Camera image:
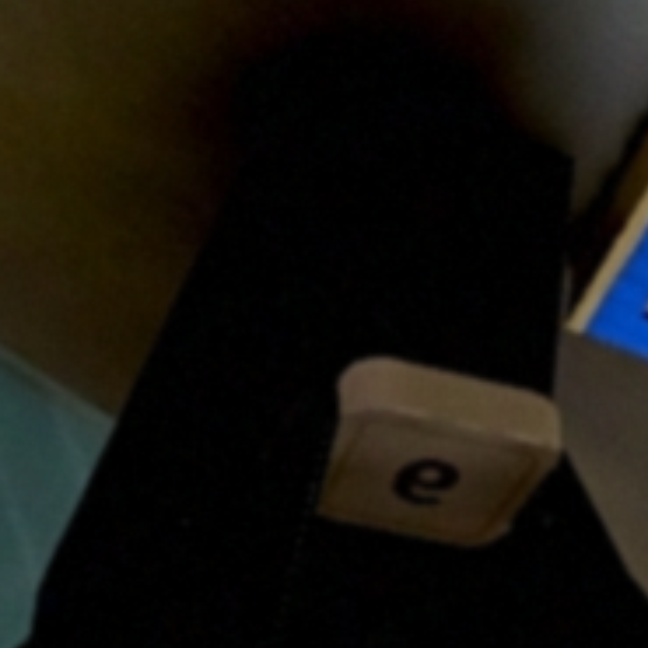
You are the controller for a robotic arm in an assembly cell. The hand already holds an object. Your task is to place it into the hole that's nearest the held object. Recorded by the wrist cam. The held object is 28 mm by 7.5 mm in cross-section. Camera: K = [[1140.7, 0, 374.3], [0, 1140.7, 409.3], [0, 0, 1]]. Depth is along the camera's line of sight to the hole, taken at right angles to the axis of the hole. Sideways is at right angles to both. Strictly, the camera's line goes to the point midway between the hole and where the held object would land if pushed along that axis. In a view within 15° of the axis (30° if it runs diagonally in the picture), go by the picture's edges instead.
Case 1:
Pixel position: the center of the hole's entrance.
(398, 533)
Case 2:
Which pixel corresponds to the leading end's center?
(395, 510)
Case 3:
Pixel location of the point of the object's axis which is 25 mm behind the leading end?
(455, 412)
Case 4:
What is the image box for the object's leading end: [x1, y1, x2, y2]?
[306, 468, 479, 551]
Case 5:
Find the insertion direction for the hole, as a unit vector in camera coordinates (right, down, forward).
[-0.29, 0.65, 0.70]
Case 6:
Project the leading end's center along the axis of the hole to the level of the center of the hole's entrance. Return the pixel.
(391, 517)
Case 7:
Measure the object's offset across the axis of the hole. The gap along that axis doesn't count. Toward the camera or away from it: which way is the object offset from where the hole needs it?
Away
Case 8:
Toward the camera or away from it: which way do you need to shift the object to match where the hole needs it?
Toward
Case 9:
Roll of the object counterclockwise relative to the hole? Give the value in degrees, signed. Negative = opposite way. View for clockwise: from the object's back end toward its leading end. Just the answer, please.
8
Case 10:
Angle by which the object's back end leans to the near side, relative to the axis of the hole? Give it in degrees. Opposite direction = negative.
8
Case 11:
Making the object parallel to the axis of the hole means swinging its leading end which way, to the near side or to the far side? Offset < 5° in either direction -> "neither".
Near side
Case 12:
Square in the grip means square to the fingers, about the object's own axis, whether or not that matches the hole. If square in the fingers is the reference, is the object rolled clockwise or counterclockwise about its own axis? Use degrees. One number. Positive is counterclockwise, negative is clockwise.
6
